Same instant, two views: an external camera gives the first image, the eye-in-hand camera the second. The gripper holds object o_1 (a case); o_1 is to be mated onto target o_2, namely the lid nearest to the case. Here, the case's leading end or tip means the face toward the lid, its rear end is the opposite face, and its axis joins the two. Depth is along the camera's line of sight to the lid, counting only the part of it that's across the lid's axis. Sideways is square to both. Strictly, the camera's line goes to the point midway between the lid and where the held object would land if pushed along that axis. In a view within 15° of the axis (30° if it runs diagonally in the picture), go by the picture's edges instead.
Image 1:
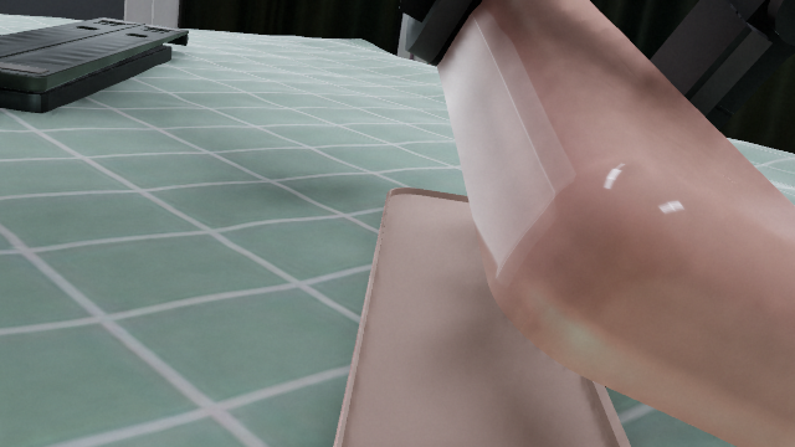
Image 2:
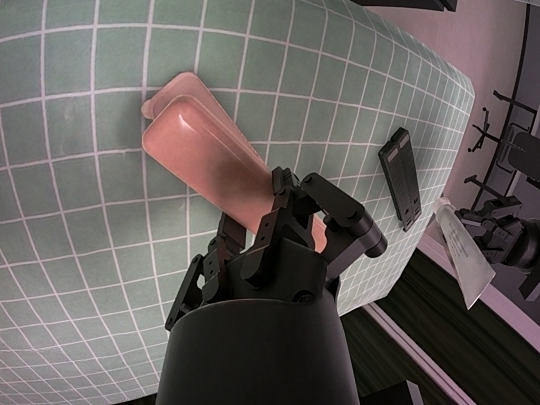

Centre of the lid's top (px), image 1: [476, 303]
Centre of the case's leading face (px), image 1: [522, 104]
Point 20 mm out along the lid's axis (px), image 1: [492, 217]
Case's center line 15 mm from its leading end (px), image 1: [563, 43]
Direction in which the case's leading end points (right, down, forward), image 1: [-0.50, 0.77, 0.40]
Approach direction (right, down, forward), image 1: [-0.15, 0.95, 0.28]
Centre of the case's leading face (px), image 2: [257, 193]
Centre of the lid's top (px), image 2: [234, 167]
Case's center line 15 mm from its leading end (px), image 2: [259, 205]
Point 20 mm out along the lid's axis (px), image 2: [244, 176]
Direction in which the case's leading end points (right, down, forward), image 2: [-0.12, -0.63, 0.77]
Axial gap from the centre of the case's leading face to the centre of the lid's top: 44.8 mm
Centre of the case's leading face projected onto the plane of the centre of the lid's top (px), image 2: [234, 170]
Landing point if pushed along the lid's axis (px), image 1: [484, 300]

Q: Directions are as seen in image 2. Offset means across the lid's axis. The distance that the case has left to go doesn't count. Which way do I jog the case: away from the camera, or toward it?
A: toward

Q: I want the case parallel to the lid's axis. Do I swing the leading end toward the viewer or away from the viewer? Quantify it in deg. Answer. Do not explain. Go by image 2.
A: 11° toward

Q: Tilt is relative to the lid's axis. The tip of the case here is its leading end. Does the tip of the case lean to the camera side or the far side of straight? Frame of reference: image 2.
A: It leans to the far side, by 11°.

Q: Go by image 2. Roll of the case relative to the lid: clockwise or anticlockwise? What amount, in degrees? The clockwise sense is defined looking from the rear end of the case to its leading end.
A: 8° anticlockwise

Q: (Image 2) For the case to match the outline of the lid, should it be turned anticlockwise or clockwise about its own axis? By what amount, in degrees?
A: 8° clockwise
